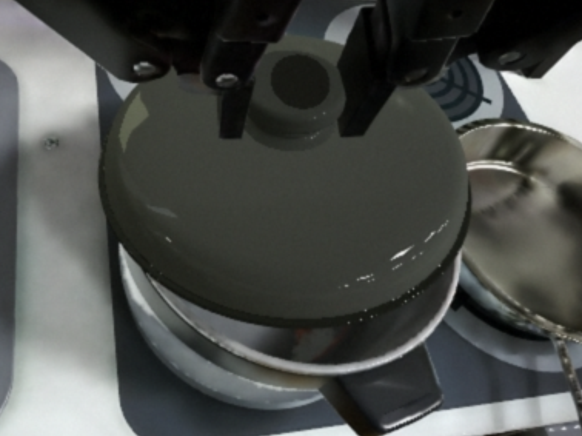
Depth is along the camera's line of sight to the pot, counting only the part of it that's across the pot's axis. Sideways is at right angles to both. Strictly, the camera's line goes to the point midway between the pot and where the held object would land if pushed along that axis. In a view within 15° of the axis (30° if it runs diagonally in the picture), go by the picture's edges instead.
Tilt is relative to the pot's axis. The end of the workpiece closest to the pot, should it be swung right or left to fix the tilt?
It should be swung left.
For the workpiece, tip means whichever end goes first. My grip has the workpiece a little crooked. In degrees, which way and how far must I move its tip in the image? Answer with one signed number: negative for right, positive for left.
13°
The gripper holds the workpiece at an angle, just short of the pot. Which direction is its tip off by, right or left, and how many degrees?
Right, 13 degrees
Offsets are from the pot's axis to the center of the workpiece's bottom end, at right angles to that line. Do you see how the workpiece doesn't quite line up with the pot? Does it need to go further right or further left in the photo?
It needs to go further right.
